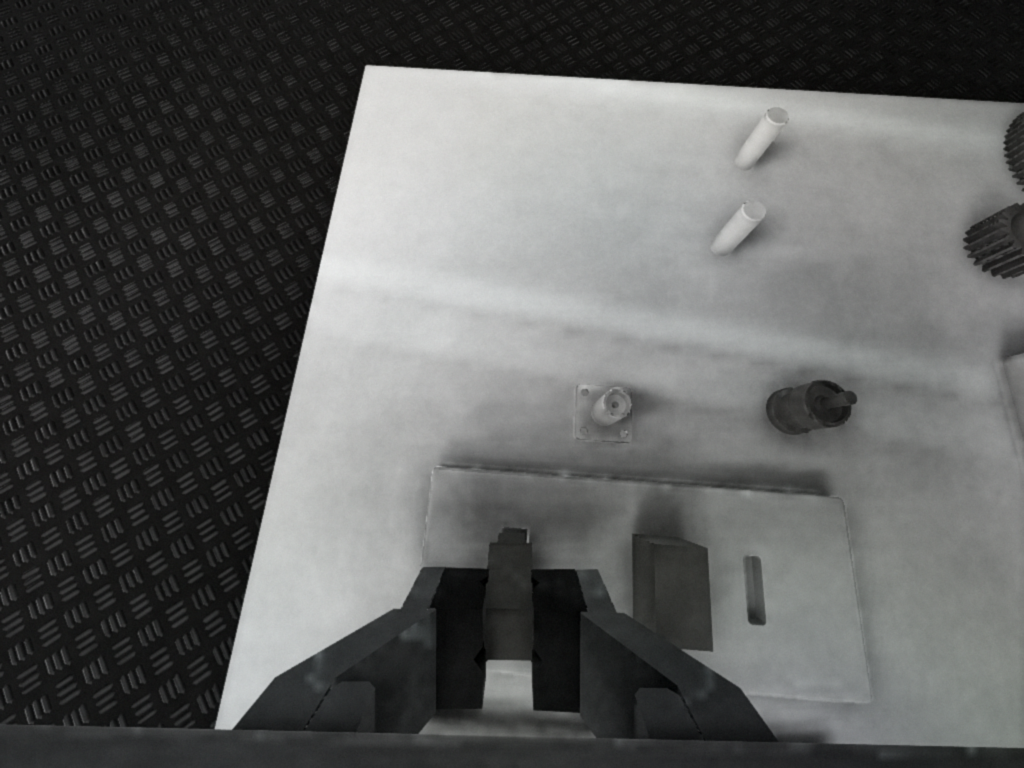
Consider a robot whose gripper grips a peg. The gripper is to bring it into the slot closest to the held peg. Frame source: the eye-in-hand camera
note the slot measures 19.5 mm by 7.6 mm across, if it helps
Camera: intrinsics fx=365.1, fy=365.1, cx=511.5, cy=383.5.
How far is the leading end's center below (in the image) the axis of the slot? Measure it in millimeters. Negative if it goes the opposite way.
0
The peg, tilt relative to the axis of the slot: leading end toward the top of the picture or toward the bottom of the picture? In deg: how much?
up, 13.2°
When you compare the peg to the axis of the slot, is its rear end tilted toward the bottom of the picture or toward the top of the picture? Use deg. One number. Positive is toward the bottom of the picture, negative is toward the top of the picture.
13.2
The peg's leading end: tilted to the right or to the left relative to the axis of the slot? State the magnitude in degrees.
right, 1.5°
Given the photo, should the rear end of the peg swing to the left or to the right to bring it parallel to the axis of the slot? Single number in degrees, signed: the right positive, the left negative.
1.5
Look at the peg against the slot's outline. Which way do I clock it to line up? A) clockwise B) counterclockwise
A
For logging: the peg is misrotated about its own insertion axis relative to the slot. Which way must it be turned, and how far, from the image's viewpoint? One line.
clockwise 4.3 degrees
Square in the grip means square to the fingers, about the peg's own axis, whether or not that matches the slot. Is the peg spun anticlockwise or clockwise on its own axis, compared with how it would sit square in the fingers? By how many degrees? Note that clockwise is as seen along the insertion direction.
anticlockwise, 0.5°
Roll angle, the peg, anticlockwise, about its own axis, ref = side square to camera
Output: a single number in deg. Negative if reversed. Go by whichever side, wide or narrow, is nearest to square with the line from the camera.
3.1
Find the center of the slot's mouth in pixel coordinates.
[513, 566]
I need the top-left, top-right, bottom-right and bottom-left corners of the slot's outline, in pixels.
[502, 526], [529, 528], [525, 608], [496, 605]
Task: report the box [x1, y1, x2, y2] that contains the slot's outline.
[496, 526, 529, 608]
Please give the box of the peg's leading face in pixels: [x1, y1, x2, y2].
[498, 532, 525, 604]
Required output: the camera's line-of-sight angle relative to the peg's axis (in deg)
25.9°
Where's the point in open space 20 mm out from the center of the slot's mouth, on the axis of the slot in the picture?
[513, 588]
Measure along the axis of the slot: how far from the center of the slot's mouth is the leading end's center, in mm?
Can't tell exactly from nearly end-on: about 0 to 8 mm. A look from the side would settle it.
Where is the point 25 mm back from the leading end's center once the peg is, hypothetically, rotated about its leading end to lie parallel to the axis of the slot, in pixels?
[512, 600]
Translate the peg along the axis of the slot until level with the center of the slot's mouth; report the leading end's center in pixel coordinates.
[511, 565]
